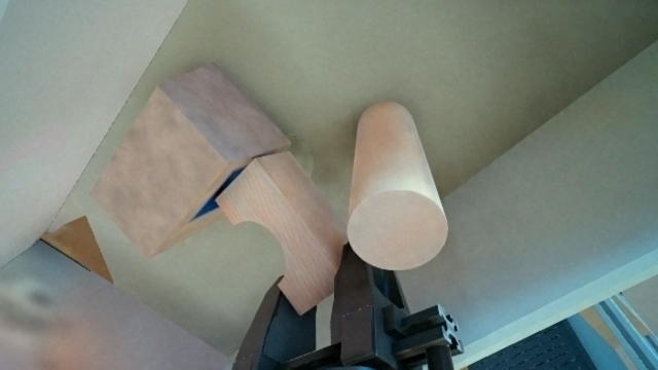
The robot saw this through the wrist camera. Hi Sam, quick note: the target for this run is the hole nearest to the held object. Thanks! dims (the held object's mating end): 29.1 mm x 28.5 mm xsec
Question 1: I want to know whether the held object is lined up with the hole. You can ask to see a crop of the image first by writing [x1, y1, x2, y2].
[150, 80, 400, 330]
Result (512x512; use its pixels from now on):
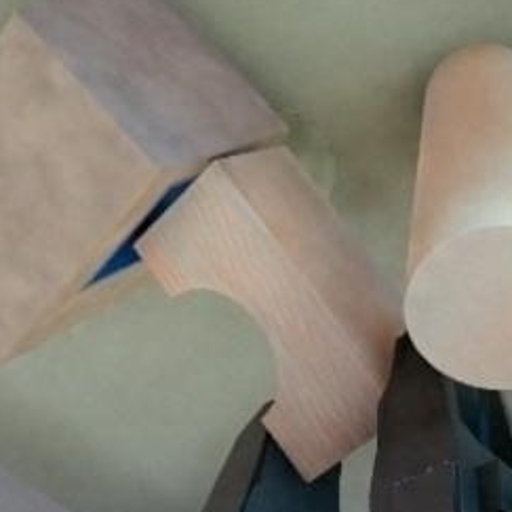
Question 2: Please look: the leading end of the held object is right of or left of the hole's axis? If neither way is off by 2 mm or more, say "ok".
Right
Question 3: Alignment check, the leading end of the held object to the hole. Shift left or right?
Left
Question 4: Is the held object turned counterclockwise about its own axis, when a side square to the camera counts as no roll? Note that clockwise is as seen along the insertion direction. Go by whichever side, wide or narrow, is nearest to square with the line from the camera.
Yes
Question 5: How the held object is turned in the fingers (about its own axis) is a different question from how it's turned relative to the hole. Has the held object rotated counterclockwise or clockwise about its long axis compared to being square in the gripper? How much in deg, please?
Clockwise, 2°
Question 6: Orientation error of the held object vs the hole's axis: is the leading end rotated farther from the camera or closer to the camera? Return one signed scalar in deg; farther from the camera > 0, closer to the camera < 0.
2
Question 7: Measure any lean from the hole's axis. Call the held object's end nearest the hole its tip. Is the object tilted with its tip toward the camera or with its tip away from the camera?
It's tilted 2° with its tip away from the camera.
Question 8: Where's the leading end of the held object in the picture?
(212, 193)
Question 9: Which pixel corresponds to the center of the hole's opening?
(171, 219)
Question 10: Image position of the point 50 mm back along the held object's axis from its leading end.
(351, 375)
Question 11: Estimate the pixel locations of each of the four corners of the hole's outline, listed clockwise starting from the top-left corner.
(171, 187), (247, 160), (171, 244), (87, 285)
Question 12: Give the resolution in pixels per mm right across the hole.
4.6
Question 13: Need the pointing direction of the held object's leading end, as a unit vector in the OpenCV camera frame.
[-0.62, -0.78, 0.10]
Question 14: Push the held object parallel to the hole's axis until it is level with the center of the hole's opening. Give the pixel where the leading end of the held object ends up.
(206, 186)
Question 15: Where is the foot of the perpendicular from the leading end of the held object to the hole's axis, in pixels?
(177, 226)
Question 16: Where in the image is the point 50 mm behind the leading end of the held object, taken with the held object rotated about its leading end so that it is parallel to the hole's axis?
(365, 362)
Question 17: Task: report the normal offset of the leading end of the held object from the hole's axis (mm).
10.8 mm
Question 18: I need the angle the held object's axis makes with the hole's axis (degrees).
5°
